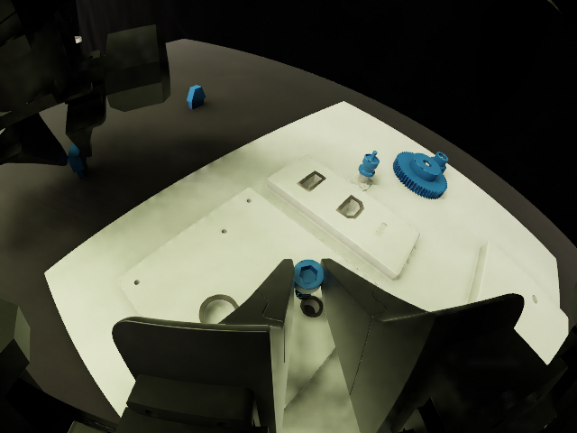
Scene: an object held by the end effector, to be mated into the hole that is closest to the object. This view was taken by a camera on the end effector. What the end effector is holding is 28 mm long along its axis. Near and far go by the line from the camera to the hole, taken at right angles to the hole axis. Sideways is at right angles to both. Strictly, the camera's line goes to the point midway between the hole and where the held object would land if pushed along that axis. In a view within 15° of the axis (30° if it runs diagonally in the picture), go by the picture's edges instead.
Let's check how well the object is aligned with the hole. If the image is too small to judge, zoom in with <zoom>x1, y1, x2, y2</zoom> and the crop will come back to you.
<zoom>250, 230, 350, 330</zoom>
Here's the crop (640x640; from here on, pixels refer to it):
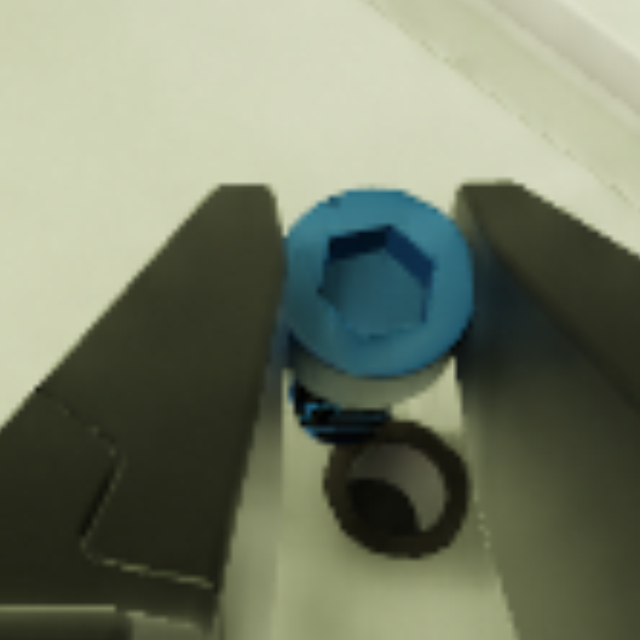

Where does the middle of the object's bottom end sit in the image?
(341, 395)

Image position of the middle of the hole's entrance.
(397, 487)

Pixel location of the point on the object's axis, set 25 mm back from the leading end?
(372, 295)

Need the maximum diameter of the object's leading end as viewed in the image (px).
106 px

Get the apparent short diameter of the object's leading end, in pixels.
100 px

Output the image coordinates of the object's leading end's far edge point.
(368, 352)

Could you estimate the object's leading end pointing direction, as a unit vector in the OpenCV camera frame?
[-0.03, 0.53, 0.85]

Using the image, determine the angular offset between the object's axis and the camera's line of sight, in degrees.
16°

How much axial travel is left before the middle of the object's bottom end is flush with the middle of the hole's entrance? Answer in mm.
12.3 mm

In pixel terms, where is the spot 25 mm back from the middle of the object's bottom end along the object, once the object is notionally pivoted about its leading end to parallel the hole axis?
(420, 249)

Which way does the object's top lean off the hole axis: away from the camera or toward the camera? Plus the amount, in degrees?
Toward, 10°

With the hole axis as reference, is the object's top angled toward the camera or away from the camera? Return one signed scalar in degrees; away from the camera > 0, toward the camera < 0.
-10

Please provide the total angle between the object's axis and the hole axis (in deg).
11°

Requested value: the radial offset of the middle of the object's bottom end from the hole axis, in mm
8.1 mm
